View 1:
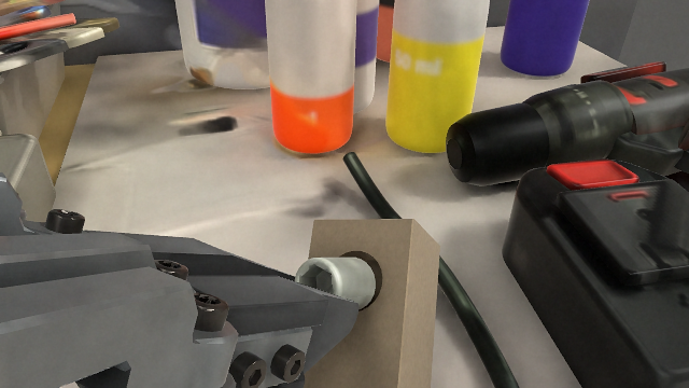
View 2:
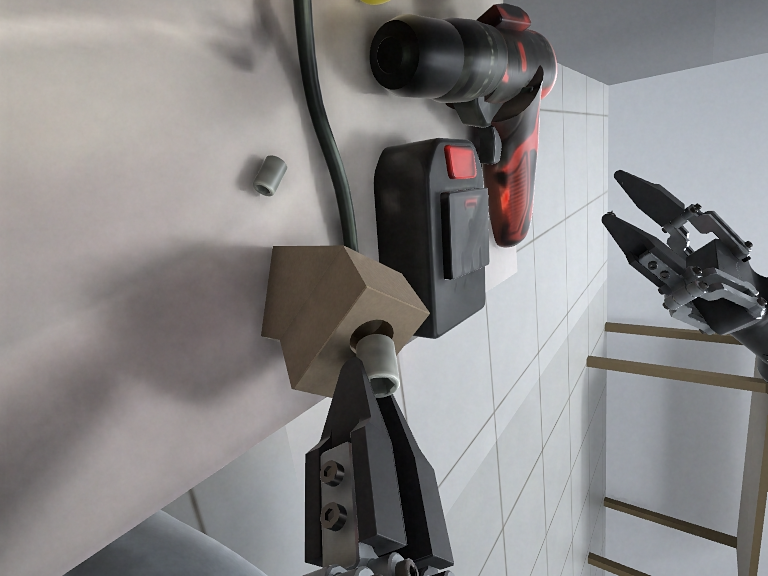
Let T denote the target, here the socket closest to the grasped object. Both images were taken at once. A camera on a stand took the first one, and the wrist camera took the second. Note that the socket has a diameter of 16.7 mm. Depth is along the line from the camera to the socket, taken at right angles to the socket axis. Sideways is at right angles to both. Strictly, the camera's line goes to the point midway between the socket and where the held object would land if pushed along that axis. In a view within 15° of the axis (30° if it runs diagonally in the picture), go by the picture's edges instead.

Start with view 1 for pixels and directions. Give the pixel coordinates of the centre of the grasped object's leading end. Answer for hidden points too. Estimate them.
(354, 283)

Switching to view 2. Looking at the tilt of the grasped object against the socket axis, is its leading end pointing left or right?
Right

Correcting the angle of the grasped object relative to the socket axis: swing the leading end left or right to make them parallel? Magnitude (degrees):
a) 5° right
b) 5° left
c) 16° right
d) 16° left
d

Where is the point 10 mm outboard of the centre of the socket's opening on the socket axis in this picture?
(381, 356)

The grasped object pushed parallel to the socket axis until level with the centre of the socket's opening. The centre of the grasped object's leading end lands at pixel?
(373, 341)

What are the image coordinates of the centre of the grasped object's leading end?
(375, 345)

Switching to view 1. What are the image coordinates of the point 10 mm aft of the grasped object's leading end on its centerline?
(333, 285)

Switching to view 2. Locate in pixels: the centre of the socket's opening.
(371, 338)

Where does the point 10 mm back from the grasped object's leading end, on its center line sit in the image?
(377, 368)

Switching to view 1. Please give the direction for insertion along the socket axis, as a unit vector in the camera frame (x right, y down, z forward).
[0.40, 0.34, 0.85]

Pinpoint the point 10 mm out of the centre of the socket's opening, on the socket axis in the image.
(338, 272)

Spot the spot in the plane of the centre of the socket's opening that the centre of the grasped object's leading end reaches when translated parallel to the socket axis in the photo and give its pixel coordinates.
(357, 285)

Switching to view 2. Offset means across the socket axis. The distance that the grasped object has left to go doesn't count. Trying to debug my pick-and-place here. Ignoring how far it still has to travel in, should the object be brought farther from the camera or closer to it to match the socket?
Closer

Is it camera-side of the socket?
No.

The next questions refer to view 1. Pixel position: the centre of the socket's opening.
(353, 280)

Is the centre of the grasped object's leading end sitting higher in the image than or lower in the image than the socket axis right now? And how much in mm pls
0 mm
